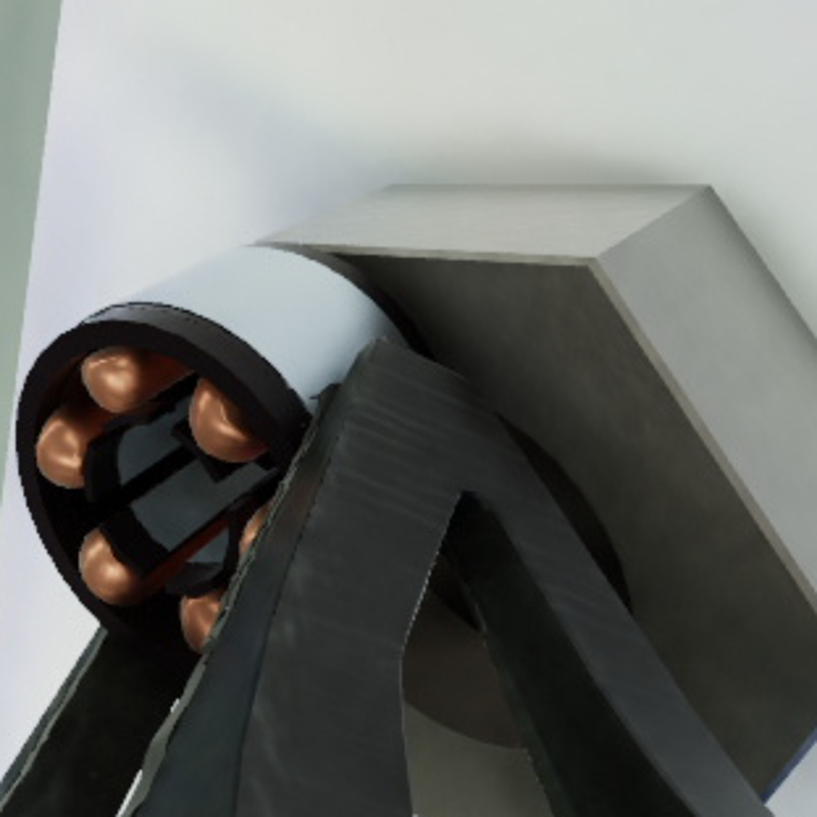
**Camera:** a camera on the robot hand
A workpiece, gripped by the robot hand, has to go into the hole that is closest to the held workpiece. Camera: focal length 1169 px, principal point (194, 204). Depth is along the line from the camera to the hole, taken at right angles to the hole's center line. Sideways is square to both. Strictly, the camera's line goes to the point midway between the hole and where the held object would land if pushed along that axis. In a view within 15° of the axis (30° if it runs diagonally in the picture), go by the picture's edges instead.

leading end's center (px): (298, 401)
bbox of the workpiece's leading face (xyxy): [167, 242, 454, 555]
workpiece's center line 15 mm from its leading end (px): (215, 462)
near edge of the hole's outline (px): (578, 487)
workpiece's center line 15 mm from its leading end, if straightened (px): (201, 458)
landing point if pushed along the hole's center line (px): (311, 394)

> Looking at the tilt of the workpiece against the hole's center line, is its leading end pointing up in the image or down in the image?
up

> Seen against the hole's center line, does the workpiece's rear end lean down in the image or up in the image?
down

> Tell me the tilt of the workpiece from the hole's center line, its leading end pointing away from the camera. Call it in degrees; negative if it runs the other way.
5.0

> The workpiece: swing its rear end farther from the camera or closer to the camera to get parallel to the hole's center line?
farther
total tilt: 6.6 degrees
